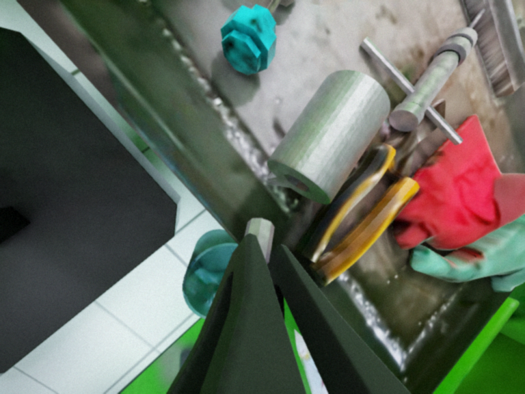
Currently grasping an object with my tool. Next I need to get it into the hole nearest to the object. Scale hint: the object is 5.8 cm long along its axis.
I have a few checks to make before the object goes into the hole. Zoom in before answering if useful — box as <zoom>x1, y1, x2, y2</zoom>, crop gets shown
<zoom>210, 140, 330, 260</zoom>
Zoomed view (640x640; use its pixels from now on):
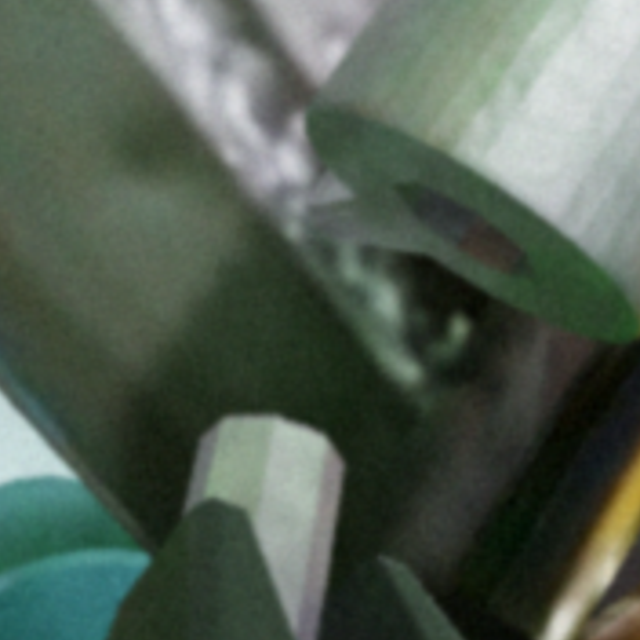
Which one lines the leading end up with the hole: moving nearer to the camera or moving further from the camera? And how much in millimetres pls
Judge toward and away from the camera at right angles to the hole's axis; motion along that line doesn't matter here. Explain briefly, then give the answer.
Leading end at (273, 443), hole at (464, 230)
Gap along the axis ≈ 24.5 mm
Pushed straight in, it lands at (433, 209)
Its miss has a component of 0.7 px nearer to the camera
Scale that way ≈ 2.77 px/mm
Offset = 0.7 / 2.77 = 0.3 mm
So: Further, 0.3 mm
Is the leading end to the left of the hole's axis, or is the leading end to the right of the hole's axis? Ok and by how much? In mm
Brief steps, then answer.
Leading end at (273, 443), hole at (464, 230)
Gap along the axis ≈ 24.5 mm
Pushed straight in, it lands at (433, 209)
Its miss has a component of 37.8 px to the left
Scale that way ≈ 11.54 px/mm
Offset = 37.8 / 11.54 = 3.3 mm
So: Left, 3.3 mm
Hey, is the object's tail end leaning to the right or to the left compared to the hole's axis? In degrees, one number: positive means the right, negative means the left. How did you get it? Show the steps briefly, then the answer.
Leading end at (273, 443)
10 mm back along its center line: (252, 556)
If it were straight, that would be at (206, 542)
The difference has a component of 45.4 px to the right
At about 12.21 px/mm, that's 45.4 / 12.21 = 3.7 mm
Its tail end leans asin(3.7 / 10) = 22° that way, so its leading end points to the left
So: 22
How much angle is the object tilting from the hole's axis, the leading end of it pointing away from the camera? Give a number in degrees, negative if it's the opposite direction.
26
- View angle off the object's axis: 66 deg
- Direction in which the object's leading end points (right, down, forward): [0.17, -0.84, 0.51]
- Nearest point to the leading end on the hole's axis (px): (305, 465)
